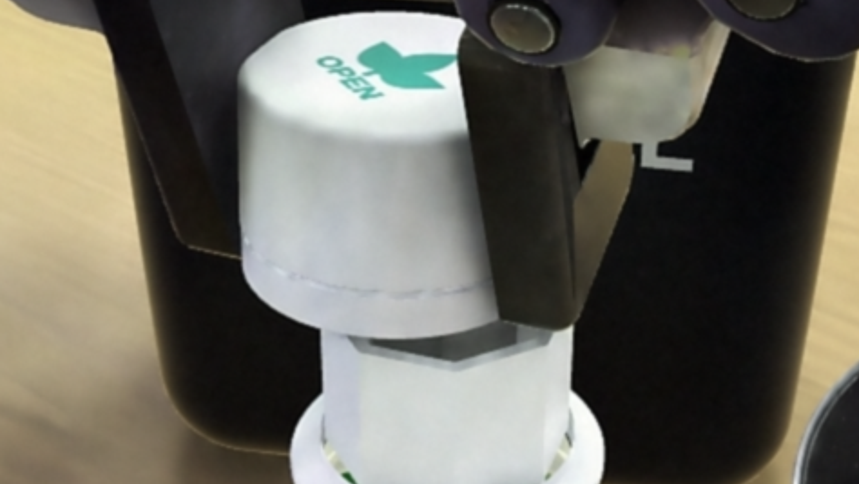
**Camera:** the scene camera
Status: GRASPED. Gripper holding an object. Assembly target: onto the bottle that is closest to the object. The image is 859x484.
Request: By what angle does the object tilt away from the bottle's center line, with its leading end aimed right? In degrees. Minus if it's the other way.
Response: -2
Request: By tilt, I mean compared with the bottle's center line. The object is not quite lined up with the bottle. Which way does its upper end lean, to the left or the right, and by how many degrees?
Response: To the right, 2°
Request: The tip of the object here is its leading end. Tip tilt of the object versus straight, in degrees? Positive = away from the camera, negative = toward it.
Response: -3°
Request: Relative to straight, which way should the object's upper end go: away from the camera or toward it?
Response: Its upper end should go toward the camera.
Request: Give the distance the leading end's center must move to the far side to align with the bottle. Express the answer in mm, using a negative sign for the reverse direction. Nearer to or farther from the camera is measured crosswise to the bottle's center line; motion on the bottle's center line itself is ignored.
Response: -1.9
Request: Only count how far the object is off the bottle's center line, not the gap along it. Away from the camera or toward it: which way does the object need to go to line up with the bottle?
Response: toward
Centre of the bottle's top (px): (448, 295)
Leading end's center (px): (395, 260)
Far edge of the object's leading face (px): (396, 189)
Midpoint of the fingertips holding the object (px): (409, 217)
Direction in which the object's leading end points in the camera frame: [-0.04, 0.91, 0.42]
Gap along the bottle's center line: 2.9 mm
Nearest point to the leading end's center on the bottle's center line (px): (448, 270)
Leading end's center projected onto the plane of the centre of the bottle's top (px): (395, 284)
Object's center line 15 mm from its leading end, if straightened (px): (393, 125)
